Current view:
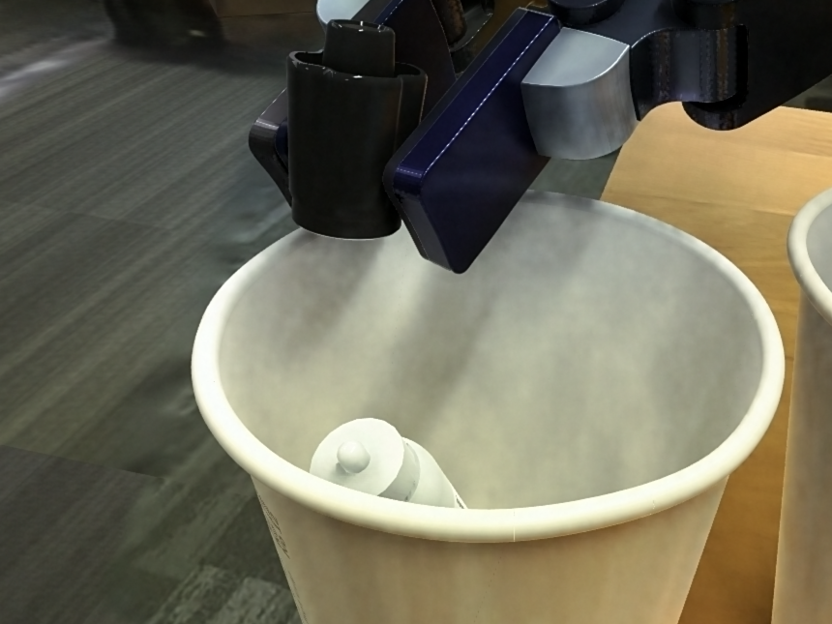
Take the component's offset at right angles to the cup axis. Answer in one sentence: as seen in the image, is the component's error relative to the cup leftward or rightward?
Its error is leftward.

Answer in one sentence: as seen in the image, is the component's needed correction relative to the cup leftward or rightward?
Its needed correction is rightward.

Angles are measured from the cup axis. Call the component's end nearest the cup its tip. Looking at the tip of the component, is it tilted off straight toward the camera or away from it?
Toward

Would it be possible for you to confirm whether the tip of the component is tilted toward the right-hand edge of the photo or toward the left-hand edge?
It is tilted toward the left-hand edge.

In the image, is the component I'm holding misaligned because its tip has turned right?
No

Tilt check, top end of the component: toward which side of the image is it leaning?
Right

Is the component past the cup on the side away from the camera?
Yes

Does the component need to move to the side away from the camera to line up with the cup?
No
